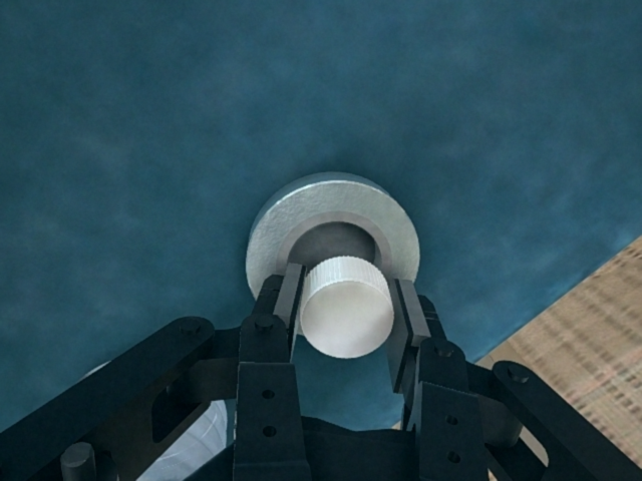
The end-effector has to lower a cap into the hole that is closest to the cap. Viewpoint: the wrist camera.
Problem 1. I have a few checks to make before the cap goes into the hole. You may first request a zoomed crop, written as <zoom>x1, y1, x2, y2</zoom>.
<zoom>210, 210, 440, 440</zoom>
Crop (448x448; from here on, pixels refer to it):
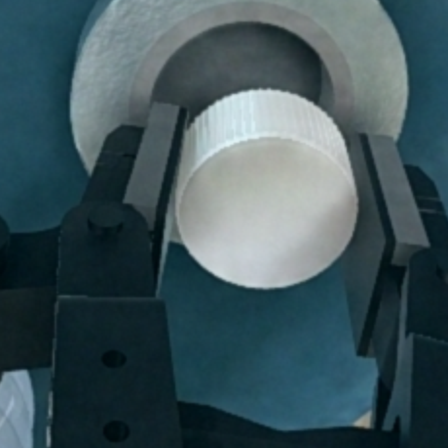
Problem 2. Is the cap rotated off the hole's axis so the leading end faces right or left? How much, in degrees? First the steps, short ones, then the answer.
Leading end at [261, 165]
10 mm back along its center line: [264, 193]
If it were straight, that would be at [270, 193]
The difference has a component of 5.4 px left
At about 5.53 px/mm, that's 5.4 / 5.53 = 1.0 mm
Its tail end leans asin(1.0 / 10) = 6° that way, so its leading end points right
=> Right, 6°
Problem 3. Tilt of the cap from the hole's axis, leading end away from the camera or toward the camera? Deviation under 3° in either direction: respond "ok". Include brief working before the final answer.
If it were straight, the cap would be seen about 31° from end-on
It's seen about 30° from end-on
Its tail end leans 31 - 30 = 1° toward the camera, so its leading end points away from the camera
=> ok
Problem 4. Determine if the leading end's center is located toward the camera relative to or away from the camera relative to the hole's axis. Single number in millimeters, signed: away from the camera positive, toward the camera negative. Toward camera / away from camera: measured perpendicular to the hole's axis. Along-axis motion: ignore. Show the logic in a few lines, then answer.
Leading end at [261, 165], hole at [242, 109]
Gap along the axis ≈ 6.0 mm
Pushed straight in, it lands at [257, 150]
Its miss has a component of 43.5 px away from the camera
Scale that way ≈ 4.5 px/mm
Offset = 43.5 / 4.5 = 9.7 mm
=> 9.7
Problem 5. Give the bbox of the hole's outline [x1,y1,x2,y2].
[149, 21, 334, 190]
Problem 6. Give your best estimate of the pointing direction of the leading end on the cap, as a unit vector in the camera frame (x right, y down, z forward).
[0.00, -0.38, 0.93]
